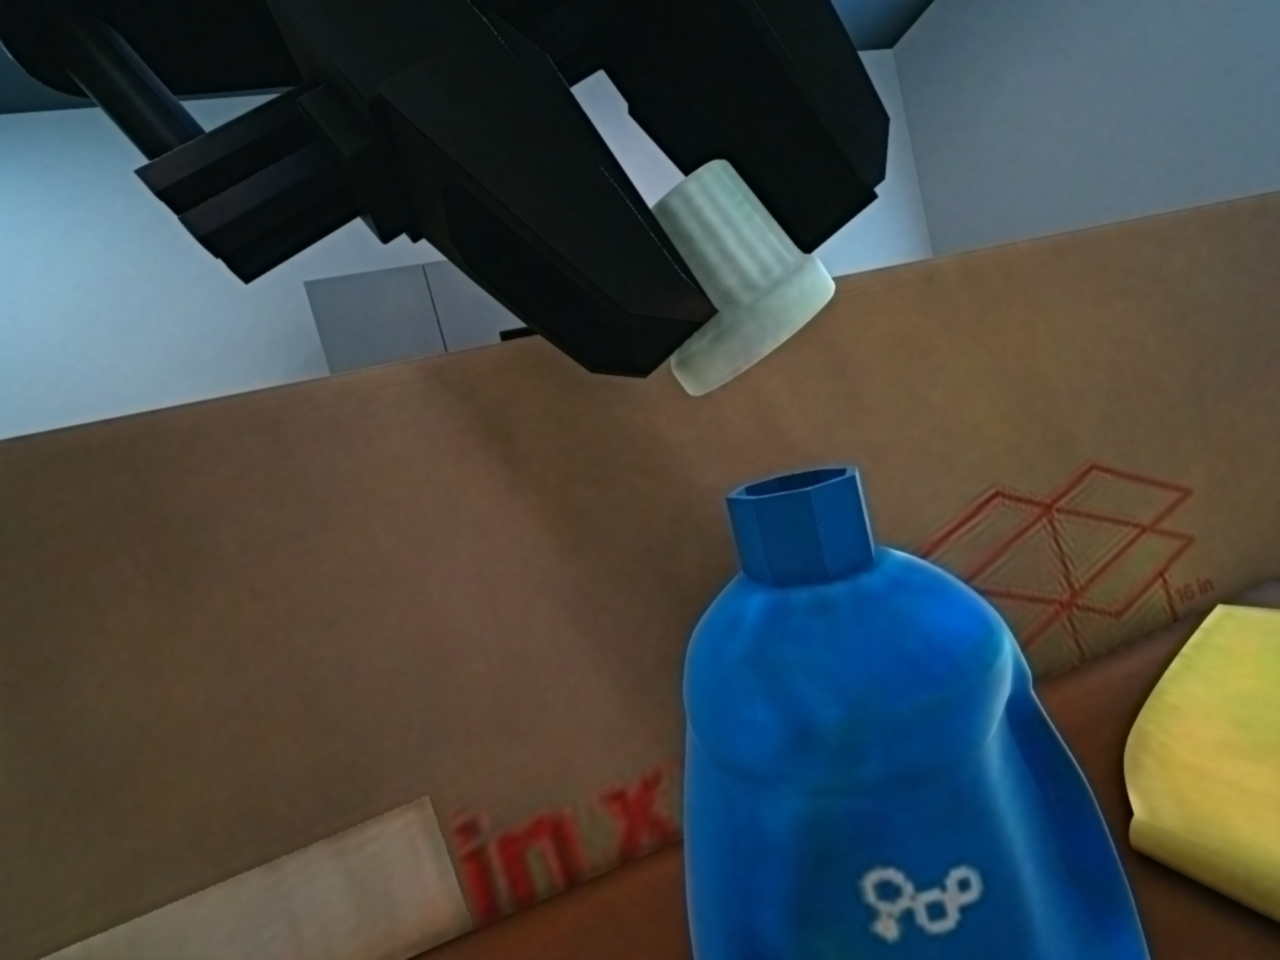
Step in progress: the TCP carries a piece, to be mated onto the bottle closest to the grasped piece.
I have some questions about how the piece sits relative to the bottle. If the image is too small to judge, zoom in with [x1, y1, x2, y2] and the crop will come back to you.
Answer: [580, 70, 1060, 550]
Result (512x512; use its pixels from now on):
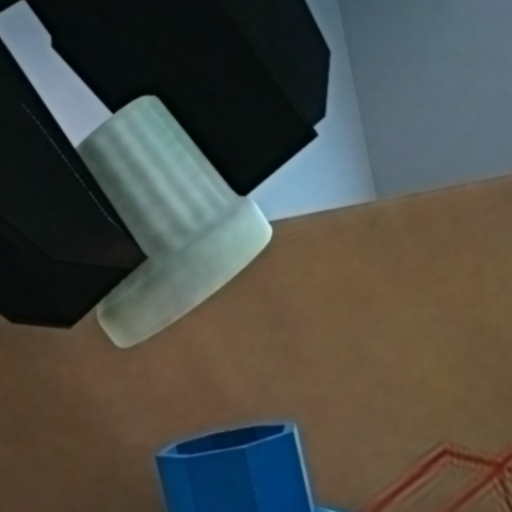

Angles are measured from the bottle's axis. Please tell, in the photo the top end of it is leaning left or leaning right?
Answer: left

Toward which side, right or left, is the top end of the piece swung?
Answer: left

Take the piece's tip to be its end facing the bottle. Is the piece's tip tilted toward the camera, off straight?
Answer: No.

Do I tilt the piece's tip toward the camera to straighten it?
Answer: Yes.

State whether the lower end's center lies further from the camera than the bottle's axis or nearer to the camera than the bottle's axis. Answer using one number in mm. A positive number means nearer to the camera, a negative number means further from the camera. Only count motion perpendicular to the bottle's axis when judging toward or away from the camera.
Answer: -0.1

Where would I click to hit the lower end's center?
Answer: [192, 294]

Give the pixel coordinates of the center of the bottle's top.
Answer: [224, 439]

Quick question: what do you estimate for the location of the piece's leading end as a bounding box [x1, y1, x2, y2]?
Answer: [120, 233, 275, 351]

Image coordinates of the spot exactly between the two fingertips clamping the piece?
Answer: [171, 215]

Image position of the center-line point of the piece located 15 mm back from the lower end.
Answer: [129, 206]

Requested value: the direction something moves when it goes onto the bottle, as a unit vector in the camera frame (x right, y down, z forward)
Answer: [0.24, 0.97, 0.08]

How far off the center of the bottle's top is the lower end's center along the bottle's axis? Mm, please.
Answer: 21.5 mm

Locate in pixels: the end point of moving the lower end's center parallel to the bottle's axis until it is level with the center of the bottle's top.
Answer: [225, 439]

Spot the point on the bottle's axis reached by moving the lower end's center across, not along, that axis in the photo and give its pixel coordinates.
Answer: [191, 294]

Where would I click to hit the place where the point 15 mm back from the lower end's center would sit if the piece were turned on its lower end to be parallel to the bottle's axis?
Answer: [168, 189]

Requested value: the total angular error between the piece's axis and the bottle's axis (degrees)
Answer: 26

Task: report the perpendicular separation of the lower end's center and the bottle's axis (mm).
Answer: 0.2
